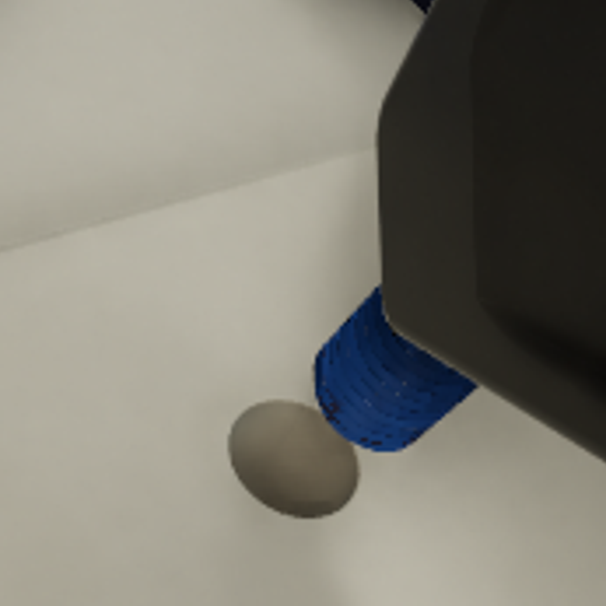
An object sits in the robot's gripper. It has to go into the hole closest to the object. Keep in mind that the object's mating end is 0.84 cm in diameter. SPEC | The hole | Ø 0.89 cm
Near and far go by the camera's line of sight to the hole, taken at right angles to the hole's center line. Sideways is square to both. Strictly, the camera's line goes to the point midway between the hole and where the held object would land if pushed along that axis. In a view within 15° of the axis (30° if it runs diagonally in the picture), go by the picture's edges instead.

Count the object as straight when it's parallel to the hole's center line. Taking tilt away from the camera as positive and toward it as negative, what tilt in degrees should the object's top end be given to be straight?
+7°
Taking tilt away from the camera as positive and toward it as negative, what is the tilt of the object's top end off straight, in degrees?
-7°
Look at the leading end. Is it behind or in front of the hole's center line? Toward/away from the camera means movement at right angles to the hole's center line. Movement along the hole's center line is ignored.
behind
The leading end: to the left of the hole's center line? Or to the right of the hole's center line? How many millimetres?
right, 1.8 mm
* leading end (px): x=370, y=391
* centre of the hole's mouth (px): x=294, y=456
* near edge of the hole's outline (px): x=264, y=502
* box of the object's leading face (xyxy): [308, 332, 431, 452]
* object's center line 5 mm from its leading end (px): x=403, y=358
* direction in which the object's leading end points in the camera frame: [-0.21, 0.48, 0.85]
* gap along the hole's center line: 8.5 mm
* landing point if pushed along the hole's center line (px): x=324, y=459
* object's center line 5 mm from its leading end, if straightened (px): x=399, y=347
